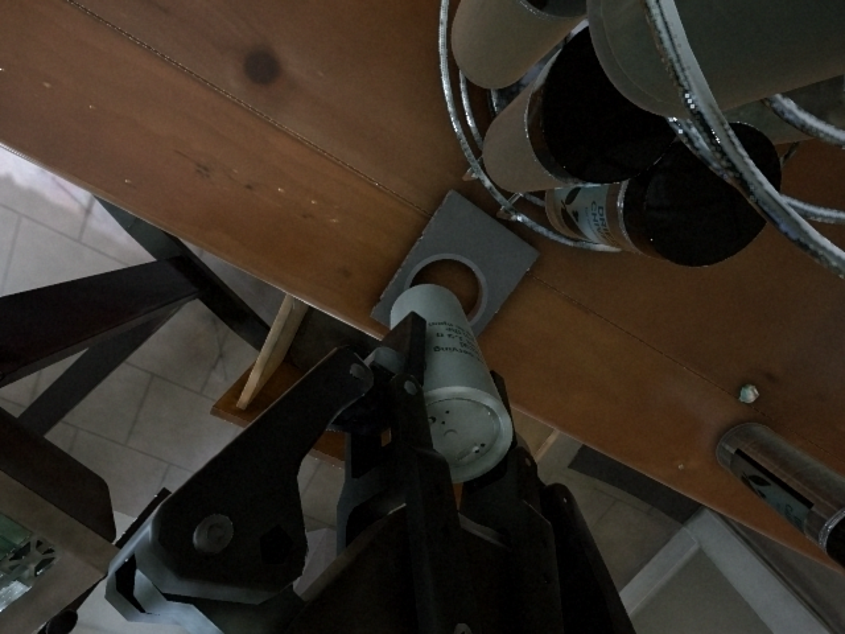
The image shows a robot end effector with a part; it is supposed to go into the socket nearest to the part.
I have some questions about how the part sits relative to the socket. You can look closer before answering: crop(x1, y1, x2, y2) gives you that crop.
crop(260, 160, 590, 490)
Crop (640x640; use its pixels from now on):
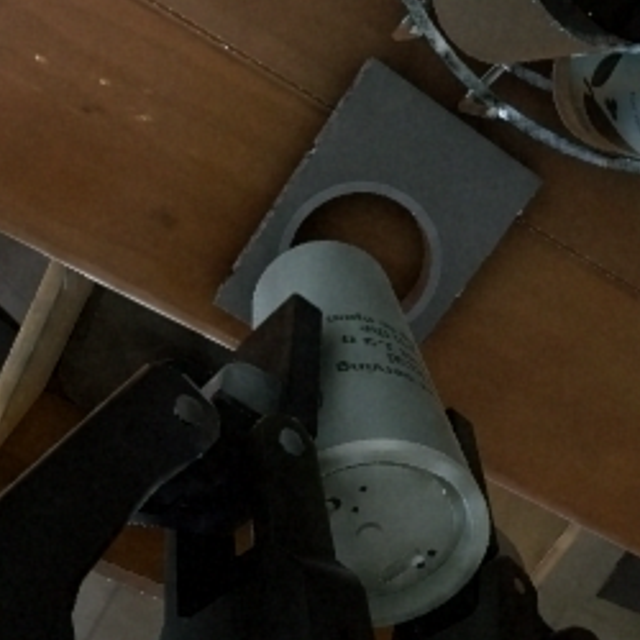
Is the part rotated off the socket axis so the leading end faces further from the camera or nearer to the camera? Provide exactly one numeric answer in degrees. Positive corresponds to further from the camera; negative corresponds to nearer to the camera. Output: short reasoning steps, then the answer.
If it were straight, the part would be seen about 18° from end-on
It's seen about 27° from end-on
Its back end leans 27 - 18 = 9° further from the camera, so its leading end points nearer to the camera
Answer: -9
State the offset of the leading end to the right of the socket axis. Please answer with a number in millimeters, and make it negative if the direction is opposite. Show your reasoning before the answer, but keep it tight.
Leading end at (322, 304), socket at (359, 264)
Gap along the axis ≈ 15.1 mm
Pushed straight in, it lands at (320, 289)
Its miss has a component of 45.3 px to the left
Scale that way ≈ 3.2 px/mm
Offset = 45.3 / 3.2 = 14.2 mm
Answer: -14.2
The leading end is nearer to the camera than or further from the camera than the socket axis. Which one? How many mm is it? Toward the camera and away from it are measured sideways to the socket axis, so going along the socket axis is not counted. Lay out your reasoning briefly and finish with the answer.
Leading end at (322, 304), socket at (359, 264)
Gap along the axis ≈ 15.1 mm
Pushed straight in, it lands at (320, 289)
Its miss has a component of 13.3 px further from the camera
Scale that way ≈ 3.07 px/mm
Offset = 13.3 / 3.07 = 4.3 mm
Answer: Further, 4.3 mm
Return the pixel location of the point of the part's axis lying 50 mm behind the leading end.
(343, 399)
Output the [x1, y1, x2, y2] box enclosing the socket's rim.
[287, 192, 431, 331]
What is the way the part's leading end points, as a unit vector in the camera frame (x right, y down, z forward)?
[-0.08, -0.44, 0.89]
